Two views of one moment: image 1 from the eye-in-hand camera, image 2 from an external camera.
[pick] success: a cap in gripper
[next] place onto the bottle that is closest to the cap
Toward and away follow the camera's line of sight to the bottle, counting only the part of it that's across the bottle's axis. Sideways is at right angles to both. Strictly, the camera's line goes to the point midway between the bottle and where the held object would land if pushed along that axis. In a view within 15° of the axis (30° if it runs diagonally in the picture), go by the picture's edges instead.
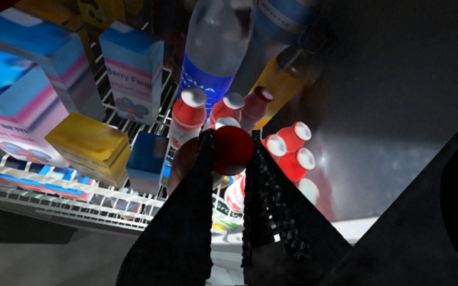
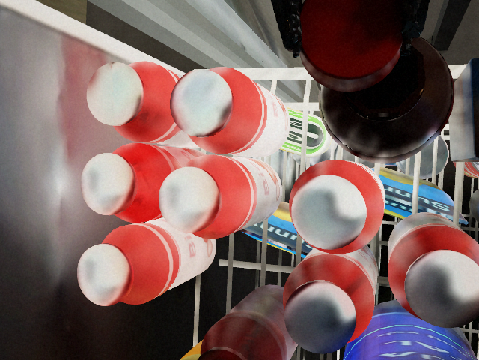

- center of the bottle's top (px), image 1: (214, 141)
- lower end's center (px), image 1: (227, 155)
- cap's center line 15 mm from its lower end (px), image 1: (233, 144)
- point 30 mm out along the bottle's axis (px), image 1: (228, 117)
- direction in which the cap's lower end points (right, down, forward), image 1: [-0.28, 0.51, 0.81]
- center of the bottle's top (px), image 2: (383, 75)
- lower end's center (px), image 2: (349, 39)
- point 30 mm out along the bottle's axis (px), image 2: (381, 51)
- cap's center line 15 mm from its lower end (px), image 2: (350, 25)
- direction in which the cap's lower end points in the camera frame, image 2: [0.22, -0.04, 0.98]
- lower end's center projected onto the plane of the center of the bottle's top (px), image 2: (350, 43)
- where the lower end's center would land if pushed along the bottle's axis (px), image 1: (225, 157)
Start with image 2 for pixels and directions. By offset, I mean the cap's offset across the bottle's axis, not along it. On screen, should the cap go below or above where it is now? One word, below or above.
below
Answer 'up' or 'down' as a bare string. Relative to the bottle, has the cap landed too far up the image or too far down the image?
up
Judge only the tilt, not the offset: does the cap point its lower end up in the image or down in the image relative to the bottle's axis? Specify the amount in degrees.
up, 1°
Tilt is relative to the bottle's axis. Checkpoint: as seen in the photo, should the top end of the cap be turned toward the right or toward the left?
left
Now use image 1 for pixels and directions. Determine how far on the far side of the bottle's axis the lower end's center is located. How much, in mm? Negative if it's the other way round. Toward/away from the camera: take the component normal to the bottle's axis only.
-6
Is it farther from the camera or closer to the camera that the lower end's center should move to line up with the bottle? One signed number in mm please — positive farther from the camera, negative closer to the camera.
6
